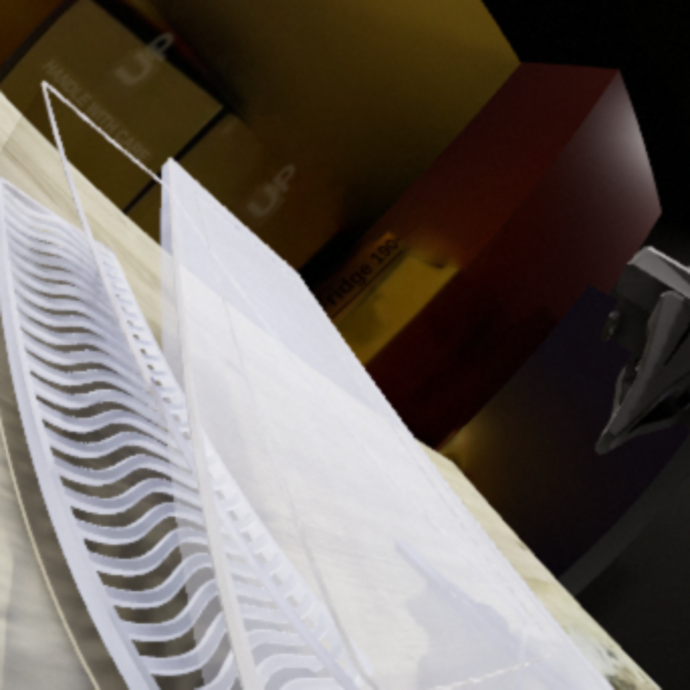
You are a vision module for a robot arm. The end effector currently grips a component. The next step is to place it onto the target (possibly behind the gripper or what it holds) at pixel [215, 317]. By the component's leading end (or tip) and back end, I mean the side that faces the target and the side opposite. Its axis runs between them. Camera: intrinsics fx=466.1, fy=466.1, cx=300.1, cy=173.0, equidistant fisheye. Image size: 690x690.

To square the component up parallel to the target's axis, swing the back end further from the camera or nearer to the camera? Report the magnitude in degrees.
1.6 degrees further

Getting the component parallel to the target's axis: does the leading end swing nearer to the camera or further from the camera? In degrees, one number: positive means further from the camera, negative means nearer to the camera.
-1.6

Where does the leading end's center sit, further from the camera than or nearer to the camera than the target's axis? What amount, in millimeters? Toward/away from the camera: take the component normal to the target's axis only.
Hard to tell from this view: probably between 3.0 mm nearer and 8.0 mm further. I'd look again from closer, or from another side.

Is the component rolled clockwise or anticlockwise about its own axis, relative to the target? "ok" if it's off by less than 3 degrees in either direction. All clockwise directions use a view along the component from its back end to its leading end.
Clockwise

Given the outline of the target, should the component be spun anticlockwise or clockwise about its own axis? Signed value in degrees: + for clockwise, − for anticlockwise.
-26.2

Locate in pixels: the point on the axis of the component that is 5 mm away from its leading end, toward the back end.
(302, 352)

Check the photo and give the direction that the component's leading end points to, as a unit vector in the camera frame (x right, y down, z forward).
[-0.70, 0.71, -0.05]

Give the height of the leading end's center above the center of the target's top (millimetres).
6.7

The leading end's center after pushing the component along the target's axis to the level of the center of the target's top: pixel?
(277, 375)
